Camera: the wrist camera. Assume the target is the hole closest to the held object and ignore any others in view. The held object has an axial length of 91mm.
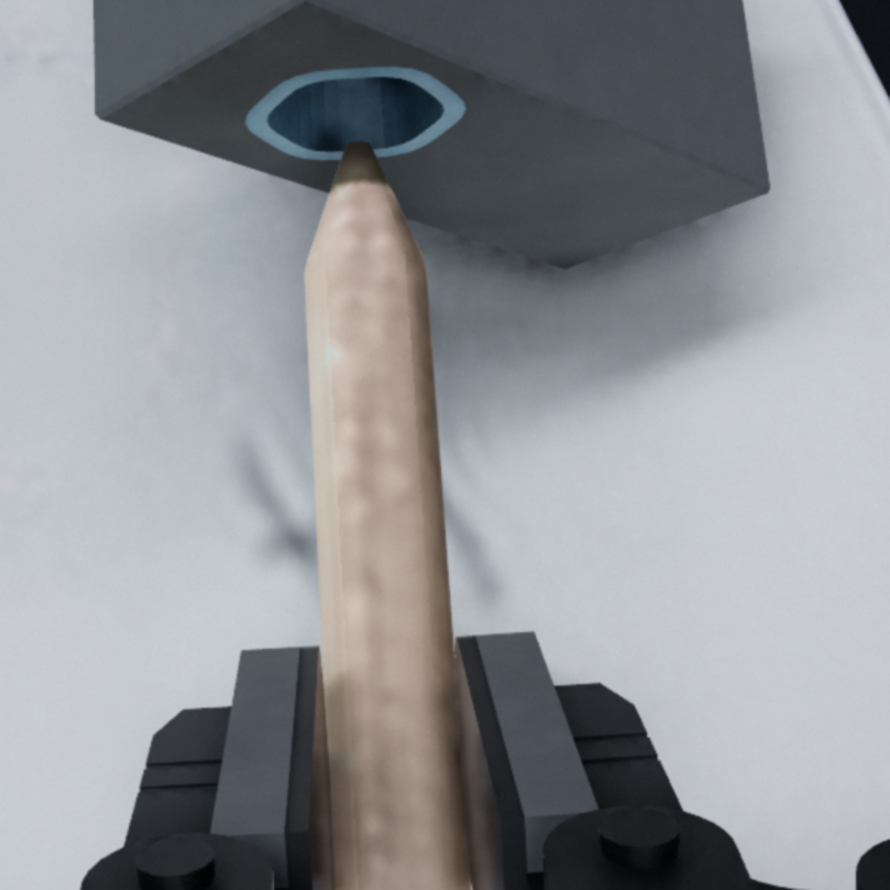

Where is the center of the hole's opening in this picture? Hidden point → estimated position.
[355, 116]

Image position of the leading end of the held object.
[357, 146]

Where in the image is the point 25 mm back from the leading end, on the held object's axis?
[372, 385]

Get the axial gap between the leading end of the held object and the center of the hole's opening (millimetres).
2.0

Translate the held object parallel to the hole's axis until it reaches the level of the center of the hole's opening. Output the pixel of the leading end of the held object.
[356, 128]

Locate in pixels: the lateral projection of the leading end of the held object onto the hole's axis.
[356, 134]

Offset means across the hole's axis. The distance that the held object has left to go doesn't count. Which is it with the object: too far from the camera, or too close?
Too far from the camera, 2.8 mm.

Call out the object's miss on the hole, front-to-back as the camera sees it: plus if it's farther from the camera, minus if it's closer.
+2.8 mm

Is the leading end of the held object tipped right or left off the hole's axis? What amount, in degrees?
0.4° right

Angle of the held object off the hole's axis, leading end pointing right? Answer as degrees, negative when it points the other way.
0.4

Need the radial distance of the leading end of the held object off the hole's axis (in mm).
2.8
